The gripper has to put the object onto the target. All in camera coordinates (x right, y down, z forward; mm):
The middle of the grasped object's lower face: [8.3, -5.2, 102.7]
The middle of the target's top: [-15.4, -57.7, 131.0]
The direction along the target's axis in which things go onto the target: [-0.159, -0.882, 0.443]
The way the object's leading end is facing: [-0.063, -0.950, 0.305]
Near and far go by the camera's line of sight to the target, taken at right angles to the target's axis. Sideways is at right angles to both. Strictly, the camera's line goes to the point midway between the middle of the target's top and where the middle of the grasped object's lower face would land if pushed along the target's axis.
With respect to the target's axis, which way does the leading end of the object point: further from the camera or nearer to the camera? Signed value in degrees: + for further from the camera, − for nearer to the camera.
-8
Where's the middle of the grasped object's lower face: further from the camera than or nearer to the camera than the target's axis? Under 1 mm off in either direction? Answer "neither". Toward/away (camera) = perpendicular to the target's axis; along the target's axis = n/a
neither
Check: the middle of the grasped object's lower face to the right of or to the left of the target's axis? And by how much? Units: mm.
Right, 14 mm
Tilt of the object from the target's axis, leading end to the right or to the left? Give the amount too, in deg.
Right, 6°
